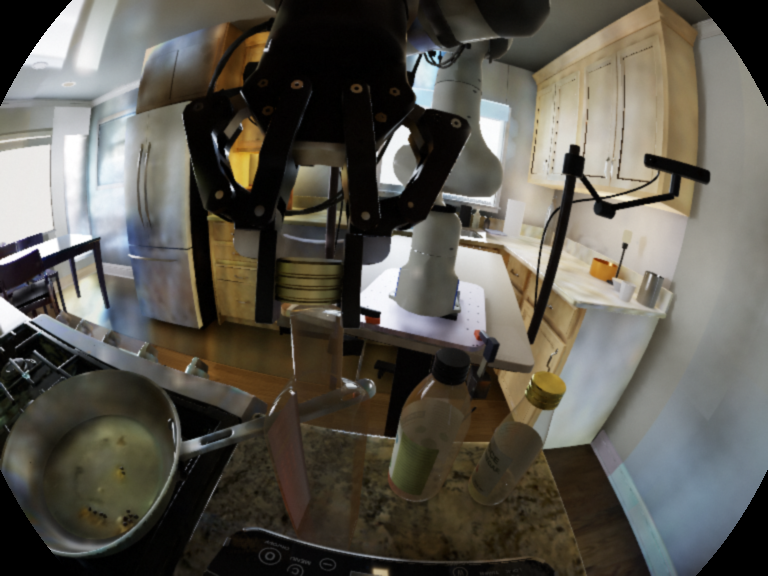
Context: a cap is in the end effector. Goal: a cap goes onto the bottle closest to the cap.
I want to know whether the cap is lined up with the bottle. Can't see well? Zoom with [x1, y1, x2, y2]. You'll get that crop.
[270, 230, 390, 350]
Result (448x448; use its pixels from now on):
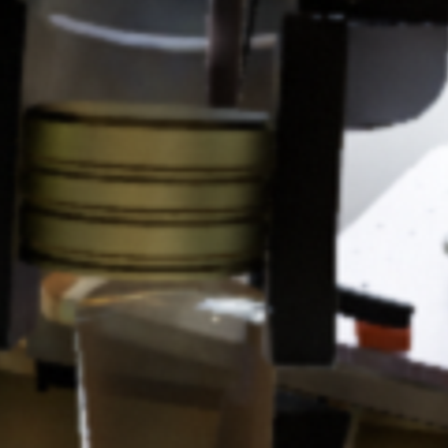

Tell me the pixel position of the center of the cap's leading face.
(145, 254)

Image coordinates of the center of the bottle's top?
(176, 312)

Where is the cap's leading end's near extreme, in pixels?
(144, 282)

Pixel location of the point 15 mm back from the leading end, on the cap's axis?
(150, 124)

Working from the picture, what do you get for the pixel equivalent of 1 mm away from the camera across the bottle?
3.8

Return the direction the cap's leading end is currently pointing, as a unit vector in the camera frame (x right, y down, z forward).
[-0.07, 0.99, 0.14]

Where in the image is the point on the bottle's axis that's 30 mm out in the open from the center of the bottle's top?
(181, 72)

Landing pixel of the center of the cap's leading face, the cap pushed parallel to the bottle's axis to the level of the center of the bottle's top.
(145, 324)

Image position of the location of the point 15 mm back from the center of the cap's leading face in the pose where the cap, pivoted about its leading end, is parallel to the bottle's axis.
(146, 130)

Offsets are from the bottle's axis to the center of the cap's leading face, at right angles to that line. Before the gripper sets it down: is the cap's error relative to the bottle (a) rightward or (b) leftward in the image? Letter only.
b

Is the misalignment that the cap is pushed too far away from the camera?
No

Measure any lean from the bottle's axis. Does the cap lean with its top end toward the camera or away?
away

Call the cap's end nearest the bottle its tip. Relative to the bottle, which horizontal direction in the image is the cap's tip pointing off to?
Left

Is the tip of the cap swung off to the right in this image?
No.
